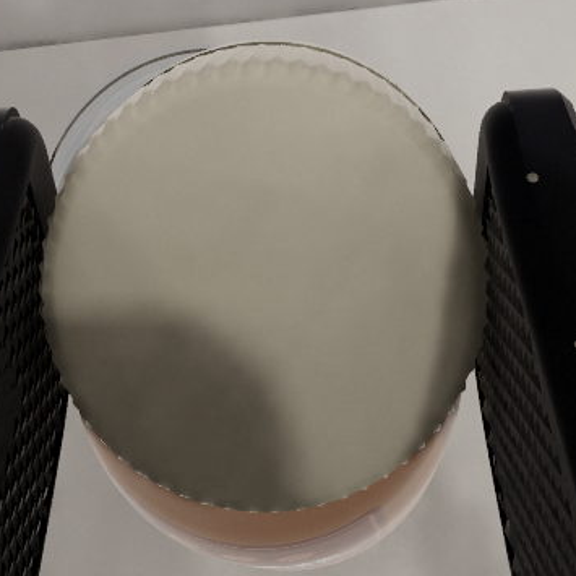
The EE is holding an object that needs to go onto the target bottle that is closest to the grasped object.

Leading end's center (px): [271, 238]
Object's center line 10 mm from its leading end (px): [266, 268]
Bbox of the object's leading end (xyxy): [73, 38, 470, 440]
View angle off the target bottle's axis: 17°
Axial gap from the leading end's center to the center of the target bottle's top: 9.2 mm
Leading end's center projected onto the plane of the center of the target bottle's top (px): [278, 263]

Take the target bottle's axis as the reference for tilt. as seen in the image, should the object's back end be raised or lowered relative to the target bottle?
it should be raised.

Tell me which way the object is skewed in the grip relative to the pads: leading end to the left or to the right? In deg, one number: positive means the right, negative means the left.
0

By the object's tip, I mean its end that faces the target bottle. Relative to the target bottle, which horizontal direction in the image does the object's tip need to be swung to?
Right

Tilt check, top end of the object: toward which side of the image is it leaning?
Right

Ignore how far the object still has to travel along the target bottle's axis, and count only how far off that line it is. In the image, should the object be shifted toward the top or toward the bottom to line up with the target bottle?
Toward the top

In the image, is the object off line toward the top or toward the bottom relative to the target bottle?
Toward the bottom
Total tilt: 25°
